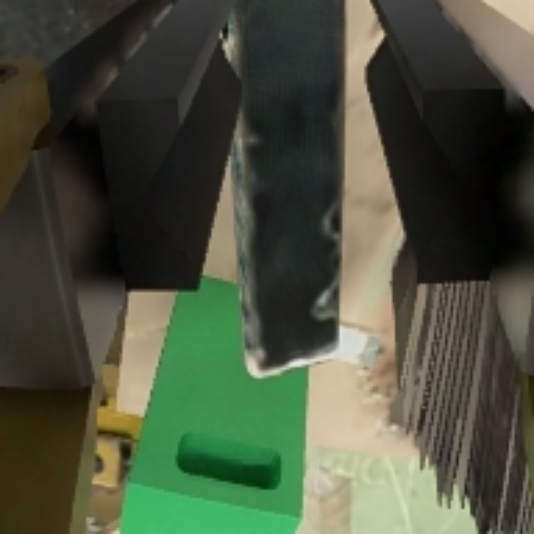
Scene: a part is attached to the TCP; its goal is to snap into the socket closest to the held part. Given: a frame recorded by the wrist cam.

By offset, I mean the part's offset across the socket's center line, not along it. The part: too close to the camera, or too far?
Too far
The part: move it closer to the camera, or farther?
Closer
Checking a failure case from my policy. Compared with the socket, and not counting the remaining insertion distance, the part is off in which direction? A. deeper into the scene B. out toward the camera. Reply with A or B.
A
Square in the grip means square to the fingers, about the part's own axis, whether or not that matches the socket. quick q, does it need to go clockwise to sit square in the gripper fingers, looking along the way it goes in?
yes
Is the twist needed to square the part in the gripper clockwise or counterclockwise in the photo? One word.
clockwise
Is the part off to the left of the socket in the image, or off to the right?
It's off to the right.
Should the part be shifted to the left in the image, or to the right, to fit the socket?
It should be shifted to the left.
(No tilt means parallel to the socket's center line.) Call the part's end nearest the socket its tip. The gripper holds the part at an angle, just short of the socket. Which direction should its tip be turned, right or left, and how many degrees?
Left, 15 degrees
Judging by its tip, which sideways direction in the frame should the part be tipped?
Left
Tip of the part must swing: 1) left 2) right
1
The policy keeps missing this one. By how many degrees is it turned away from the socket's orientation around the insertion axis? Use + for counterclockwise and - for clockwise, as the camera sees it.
21°
